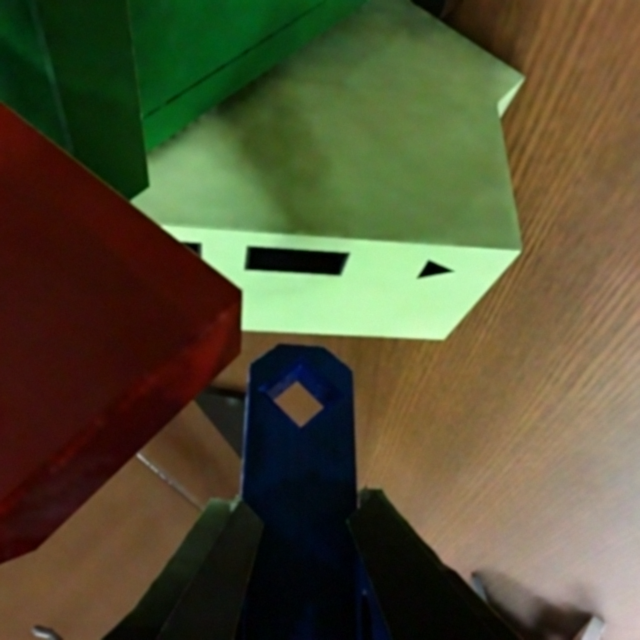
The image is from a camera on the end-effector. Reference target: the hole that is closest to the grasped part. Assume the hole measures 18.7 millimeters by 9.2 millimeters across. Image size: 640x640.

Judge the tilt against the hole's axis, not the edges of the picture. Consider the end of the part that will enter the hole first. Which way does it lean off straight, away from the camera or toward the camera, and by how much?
Away from the camera, 9°
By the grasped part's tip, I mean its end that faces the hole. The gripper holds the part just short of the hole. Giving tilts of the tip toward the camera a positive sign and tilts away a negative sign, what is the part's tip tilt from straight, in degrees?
-9°
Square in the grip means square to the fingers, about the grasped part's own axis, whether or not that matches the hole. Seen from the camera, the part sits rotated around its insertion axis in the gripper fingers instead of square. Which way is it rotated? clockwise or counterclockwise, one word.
clockwise
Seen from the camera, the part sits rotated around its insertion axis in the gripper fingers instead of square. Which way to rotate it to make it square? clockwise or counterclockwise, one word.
counterclockwise
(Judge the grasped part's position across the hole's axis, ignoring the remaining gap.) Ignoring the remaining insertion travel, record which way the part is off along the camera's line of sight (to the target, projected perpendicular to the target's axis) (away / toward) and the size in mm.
Toward, 3 mm
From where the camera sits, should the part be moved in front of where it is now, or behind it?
behind
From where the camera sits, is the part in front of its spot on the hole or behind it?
in front
